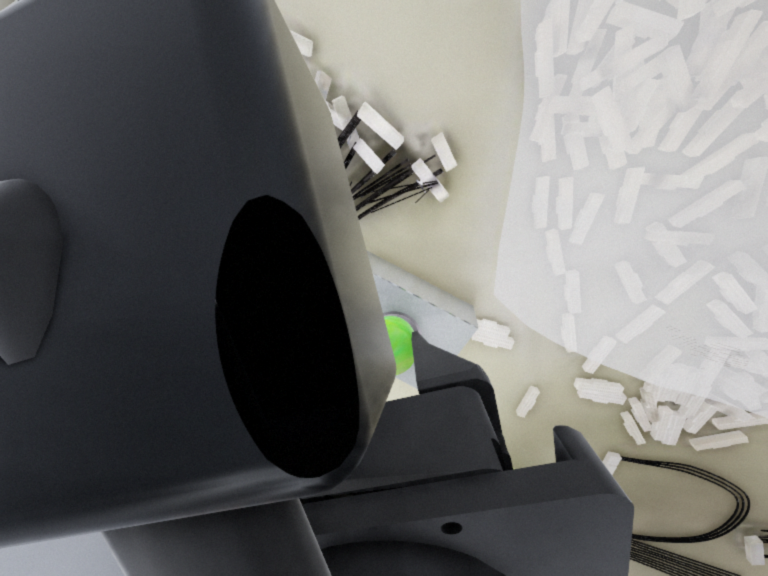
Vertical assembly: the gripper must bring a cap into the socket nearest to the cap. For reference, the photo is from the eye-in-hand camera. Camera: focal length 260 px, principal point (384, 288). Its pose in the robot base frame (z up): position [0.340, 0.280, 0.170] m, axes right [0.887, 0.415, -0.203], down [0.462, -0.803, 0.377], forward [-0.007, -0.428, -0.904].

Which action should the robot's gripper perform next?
Swing the cap's back end 5° to the left and 10° further from the camera, pivoting on its leading end. Move the cap 2.3 mm to the right and 7.4 mm further from the camera. Then guide it straight in.
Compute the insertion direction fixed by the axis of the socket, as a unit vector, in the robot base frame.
[0.00, 0.00, -1.00]
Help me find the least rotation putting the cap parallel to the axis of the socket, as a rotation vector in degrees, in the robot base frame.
[11, -3, 0]
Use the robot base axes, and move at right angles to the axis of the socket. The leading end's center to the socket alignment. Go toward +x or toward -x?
+x
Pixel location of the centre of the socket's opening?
(395, 334)
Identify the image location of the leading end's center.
(390, 338)
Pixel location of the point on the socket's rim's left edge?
(374, 327)
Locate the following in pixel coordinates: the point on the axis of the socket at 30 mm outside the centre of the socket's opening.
(387, 361)
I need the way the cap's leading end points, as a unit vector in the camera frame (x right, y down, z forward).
[0.07, -0.24, 0.97]
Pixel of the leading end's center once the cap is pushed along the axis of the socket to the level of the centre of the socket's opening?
(395, 324)
